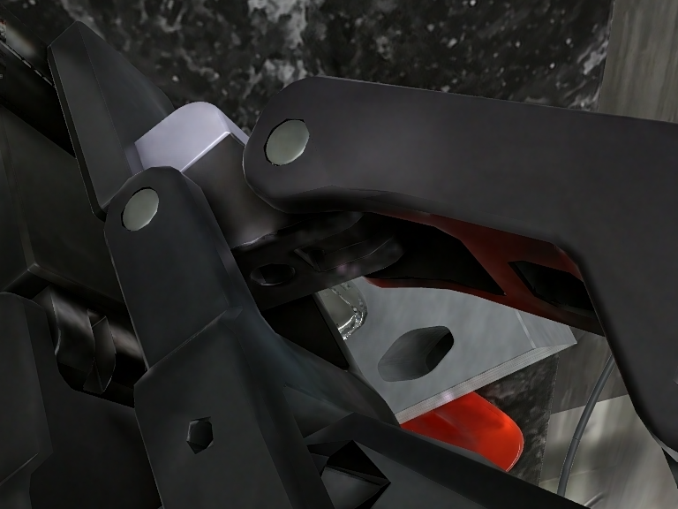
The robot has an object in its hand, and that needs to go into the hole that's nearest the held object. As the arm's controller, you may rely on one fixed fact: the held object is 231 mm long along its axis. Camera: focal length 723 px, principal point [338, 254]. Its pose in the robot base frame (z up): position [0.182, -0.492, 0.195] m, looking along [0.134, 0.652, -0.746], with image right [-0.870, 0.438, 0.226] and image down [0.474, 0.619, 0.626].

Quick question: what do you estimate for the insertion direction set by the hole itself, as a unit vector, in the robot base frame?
[-0.27, 0.83, -0.49]
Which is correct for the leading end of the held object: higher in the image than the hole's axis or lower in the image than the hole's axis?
higher
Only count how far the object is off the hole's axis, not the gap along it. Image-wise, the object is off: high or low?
High
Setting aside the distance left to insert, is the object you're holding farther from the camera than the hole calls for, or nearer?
Farther
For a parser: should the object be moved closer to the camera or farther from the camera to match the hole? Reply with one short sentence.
It should be moved closer to the camera.
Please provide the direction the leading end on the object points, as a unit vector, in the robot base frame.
[-0.12, 0.98, -0.12]
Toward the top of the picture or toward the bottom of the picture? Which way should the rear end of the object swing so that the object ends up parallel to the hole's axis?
down
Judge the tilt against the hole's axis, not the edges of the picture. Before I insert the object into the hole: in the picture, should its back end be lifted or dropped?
Dropped
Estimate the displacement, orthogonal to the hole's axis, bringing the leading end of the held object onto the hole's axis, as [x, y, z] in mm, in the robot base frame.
[-6.2, 3.6, 9.5]
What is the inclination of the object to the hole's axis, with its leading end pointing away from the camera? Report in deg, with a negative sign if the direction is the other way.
-3
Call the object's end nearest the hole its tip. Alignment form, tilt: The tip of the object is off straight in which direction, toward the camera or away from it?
The tip is off straight by 3° toward the camera.
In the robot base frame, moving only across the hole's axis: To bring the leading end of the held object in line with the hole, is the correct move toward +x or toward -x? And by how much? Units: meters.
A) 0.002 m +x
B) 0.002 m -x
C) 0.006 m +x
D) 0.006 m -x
D
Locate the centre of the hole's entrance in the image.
[414, 354]
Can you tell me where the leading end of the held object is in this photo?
[346, 332]
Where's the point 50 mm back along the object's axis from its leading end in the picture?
[217, 231]
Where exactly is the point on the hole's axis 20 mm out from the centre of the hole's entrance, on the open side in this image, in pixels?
[380, 357]
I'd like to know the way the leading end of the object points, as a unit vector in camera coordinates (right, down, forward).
[0.51, 0.47, 0.72]
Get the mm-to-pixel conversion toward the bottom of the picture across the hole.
3.9
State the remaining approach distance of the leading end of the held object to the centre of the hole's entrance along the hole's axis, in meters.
0.018 m
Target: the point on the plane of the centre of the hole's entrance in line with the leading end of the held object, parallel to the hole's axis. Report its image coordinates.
[378, 331]
